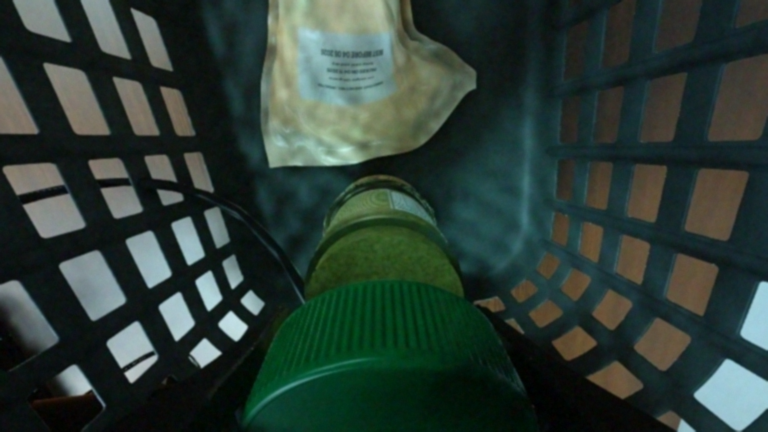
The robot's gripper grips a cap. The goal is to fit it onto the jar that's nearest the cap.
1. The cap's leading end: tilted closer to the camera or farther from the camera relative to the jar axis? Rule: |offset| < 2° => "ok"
closer

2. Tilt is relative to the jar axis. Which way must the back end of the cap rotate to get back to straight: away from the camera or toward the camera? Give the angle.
Toward the camera, 6°

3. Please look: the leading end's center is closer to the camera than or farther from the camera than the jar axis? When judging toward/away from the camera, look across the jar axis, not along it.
farther

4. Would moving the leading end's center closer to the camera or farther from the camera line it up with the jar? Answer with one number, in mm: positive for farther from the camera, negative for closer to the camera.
-4.5

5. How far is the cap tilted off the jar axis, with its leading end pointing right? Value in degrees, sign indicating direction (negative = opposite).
0
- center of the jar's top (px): (385, 310)
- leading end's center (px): (386, 370)
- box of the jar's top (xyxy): [304, 236, 465, 371]
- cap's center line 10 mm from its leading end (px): (387, 409)
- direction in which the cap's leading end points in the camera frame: [-0.02, -0.39, 0.92]
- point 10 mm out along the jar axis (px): (385, 330)
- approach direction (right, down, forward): [-0.01, -0.29, 0.96]
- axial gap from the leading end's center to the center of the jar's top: 20.7 mm
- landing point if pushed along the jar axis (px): (384, 320)
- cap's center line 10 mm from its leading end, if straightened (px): (387, 406)
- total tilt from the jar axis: 6°
